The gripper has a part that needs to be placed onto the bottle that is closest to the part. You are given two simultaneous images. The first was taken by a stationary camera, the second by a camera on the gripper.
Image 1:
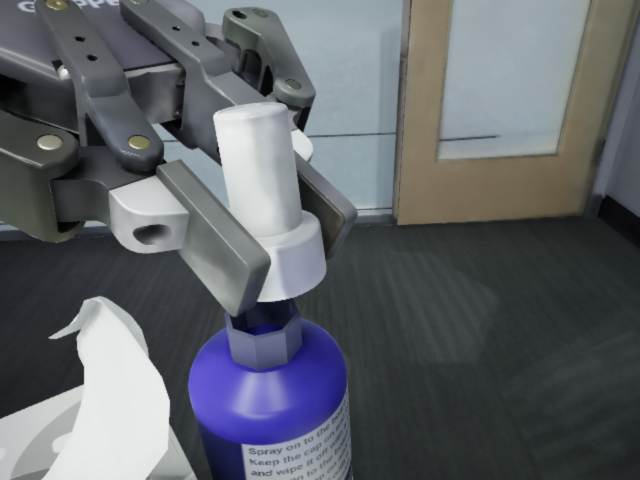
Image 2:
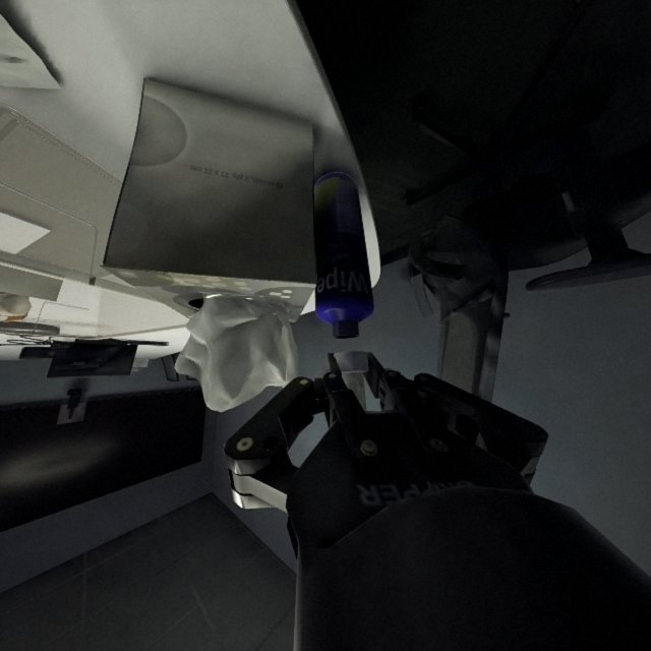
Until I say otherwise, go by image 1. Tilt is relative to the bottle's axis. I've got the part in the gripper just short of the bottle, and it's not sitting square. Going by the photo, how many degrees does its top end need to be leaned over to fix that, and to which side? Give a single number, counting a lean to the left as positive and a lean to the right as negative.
-3°
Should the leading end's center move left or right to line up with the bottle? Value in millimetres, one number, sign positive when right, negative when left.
-5.4
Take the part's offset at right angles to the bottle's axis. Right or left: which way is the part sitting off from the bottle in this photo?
right
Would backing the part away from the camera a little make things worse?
No
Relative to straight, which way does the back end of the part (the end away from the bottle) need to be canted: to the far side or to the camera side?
Camera side
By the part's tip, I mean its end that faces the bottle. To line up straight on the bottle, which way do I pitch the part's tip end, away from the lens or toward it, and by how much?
Away from the lens, 4°
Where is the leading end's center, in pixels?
(276, 274)
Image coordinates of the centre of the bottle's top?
(262, 313)
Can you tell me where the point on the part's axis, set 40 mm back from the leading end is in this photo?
(254, 134)
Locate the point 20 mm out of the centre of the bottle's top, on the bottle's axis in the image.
(255, 256)
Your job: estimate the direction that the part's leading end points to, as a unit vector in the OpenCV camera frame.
[0.10, 0.90, 0.43]
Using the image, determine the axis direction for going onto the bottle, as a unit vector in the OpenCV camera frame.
[0.03, 0.88, 0.48]
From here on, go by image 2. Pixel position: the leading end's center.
(350, 353)
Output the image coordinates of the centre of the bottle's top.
(346, 336)
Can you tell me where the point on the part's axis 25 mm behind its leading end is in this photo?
(352, 384)
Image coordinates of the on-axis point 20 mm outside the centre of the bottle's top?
(347, 360)
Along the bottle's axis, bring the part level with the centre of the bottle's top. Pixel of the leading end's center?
(349, 337)
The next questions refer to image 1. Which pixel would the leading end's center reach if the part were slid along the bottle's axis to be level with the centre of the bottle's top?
(280, 313)
